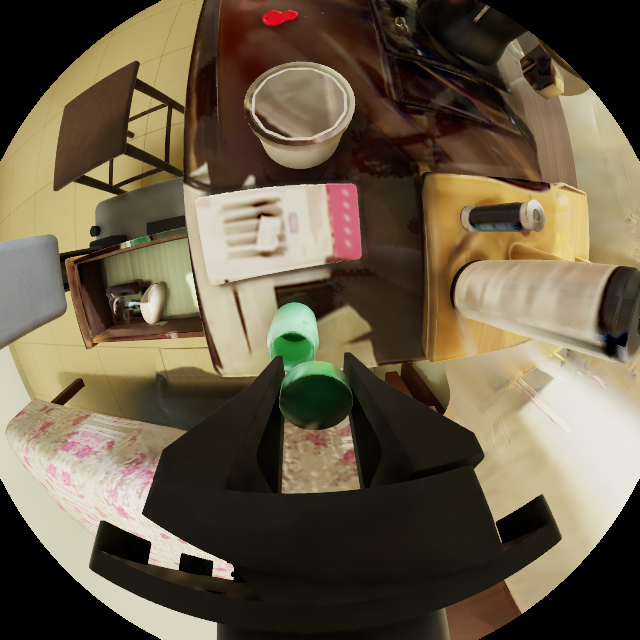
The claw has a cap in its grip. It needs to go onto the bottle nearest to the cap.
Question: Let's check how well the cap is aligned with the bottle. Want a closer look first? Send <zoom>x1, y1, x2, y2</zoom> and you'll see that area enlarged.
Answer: <zoom>250, 310, 390, 450</zoom>
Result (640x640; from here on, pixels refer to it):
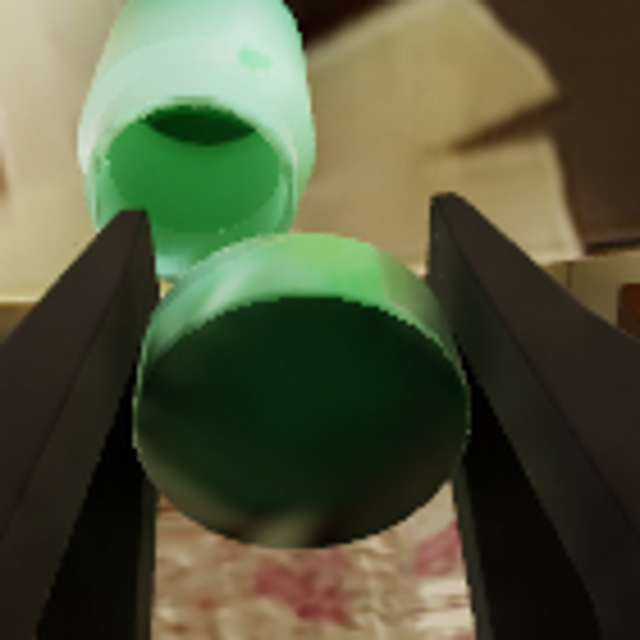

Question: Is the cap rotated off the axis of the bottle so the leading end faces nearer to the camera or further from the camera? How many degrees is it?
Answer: nearer, 1 deg

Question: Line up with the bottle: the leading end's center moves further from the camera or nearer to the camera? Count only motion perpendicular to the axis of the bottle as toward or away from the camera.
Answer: nearer

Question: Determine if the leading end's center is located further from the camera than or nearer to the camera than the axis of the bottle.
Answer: further
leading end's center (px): (297, 363)
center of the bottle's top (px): (191, 195)
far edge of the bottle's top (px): (192, 289)
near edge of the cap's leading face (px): (302, 228)
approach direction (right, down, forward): [-0.06, -0.33, 0.94]
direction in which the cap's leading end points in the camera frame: [-0.06, -0.34, 0.94]
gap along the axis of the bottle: 27.7 mm
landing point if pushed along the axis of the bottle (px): (287, 225)
